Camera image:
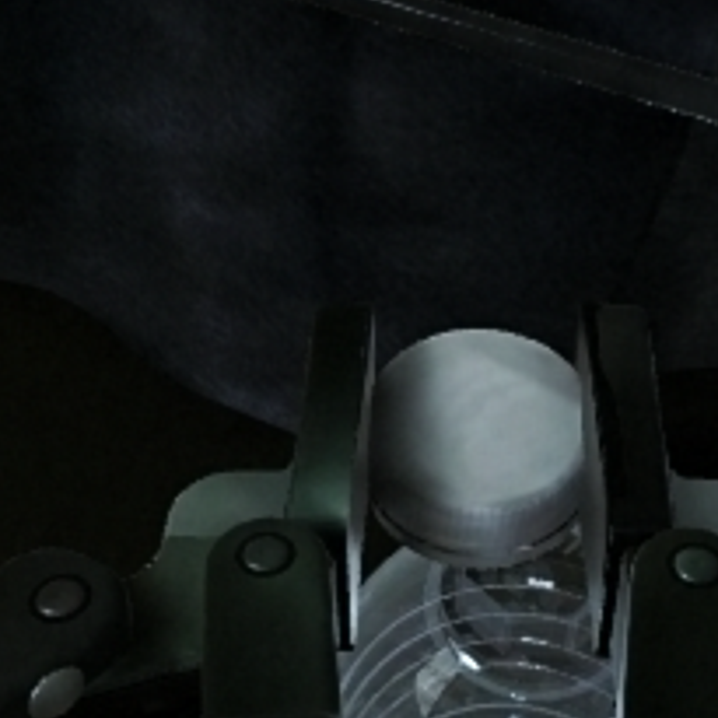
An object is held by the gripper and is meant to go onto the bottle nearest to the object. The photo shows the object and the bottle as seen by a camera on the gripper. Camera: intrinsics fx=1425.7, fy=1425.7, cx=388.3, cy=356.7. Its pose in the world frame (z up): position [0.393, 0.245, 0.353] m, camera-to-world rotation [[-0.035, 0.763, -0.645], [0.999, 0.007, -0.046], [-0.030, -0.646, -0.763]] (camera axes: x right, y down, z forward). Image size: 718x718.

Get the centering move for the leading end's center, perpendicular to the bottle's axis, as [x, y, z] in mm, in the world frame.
[3.3, 8.0, 0.0]
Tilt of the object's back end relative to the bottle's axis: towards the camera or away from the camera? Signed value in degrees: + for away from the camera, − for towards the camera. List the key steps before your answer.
Leading end at (477, 471)
10 mm back along its center line: (479, 422)
If it were straight, that would be at (479, 422)
The difference has a component of 0.1 px towards the camera
At about 6.68 px/mm, that's 0.1 / 6.68 = 0.0 mm
Its back end leans asin(0.0 / 10) = 0° that way
So: 0
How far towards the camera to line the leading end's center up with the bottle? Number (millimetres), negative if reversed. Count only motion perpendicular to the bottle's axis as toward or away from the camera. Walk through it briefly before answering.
Leading end at (477, 471), bottle at (538, 550)
Gap along the axis ≈ 12.7 mm
Pushed straight on, it lands at (476, 528)
Its miss has a component of 17.6 px away from the camera
Scale that way ≈ 6.5 px/mm
Offset = 17.6 / 6.5 = 2.7 mm
So: 2.7
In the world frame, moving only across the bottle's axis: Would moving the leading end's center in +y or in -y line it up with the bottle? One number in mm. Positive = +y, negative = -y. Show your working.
Move right ≈ 8.2 mm, along [0.07, 1.00, 0.00]
Move away from the camera ≈ -2.7 mm, along [-1.00, 0.07, 0.00]
y: 8.2 × 1.0 + -2.7 × 0.07 = 8.0 mm
So: 8.0
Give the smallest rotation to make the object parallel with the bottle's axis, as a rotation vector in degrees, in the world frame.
[0, 0, 0]
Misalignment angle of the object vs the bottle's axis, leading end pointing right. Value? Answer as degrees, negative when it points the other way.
0
